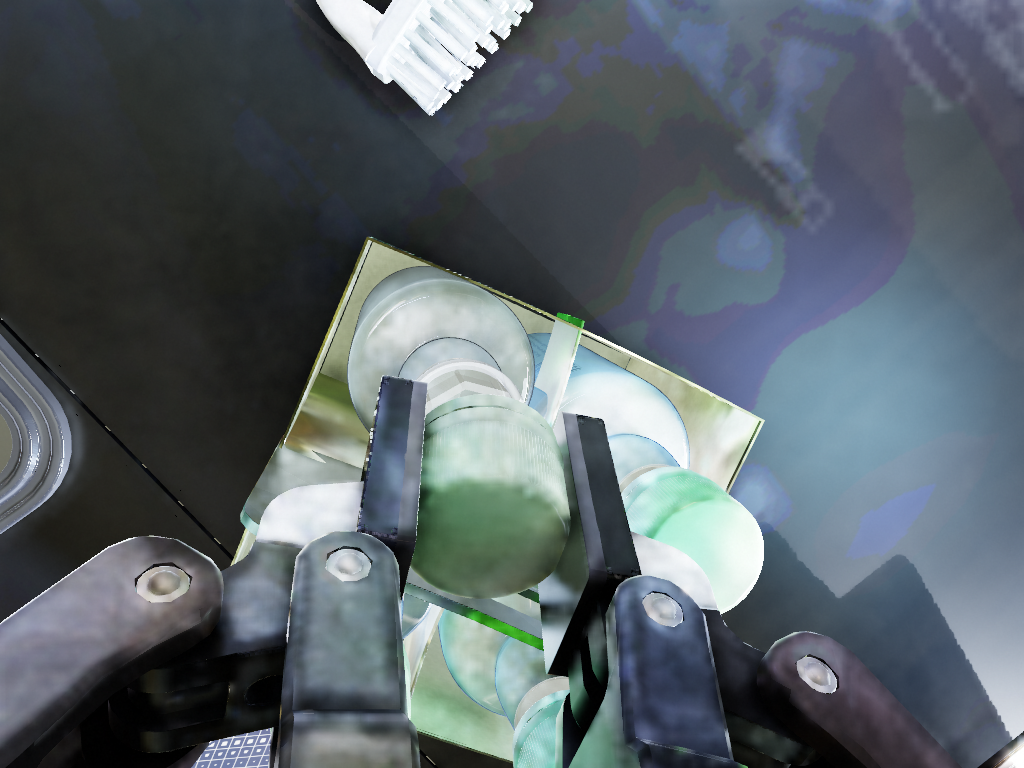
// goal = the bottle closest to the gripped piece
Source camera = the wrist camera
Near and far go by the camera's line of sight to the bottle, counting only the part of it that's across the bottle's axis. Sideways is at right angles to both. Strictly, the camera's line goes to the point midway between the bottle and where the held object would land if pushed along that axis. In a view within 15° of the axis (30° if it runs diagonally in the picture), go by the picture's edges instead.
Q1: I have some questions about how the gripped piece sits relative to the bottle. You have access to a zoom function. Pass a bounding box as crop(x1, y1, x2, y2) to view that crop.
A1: crop(330, 350, 580, 600)
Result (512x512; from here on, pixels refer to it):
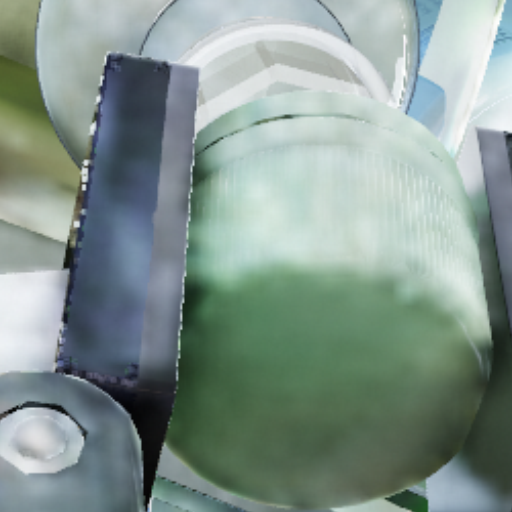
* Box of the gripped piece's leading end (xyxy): [156, 88, 466, 333]

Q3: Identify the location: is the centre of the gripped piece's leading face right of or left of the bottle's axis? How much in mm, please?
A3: 0.5 mm right

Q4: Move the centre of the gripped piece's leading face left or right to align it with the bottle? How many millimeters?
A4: 0.5 mm left
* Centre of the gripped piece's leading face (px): (313, 217)

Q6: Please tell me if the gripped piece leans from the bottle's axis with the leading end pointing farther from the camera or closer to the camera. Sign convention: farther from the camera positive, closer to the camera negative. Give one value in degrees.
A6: -19
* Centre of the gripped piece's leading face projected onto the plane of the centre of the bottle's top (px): (298, 186)

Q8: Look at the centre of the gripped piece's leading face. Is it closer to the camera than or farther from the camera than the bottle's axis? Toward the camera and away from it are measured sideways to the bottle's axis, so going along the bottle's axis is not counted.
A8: Farther

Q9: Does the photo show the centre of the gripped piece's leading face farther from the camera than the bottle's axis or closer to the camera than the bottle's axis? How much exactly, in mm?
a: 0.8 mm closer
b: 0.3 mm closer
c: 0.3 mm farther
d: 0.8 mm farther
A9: d
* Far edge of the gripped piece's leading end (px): (374, 322)
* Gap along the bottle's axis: 9.9 mm
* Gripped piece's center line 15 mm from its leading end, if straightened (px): (339, 273)
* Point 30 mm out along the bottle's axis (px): (339, 290)
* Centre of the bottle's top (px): (289, 181)

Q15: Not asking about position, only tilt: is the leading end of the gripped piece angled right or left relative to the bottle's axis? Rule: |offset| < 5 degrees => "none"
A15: Right

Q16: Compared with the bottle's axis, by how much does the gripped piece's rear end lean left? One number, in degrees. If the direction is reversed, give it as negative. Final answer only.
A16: 14
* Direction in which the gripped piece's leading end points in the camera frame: [-0.05, -0.55, 0.84]
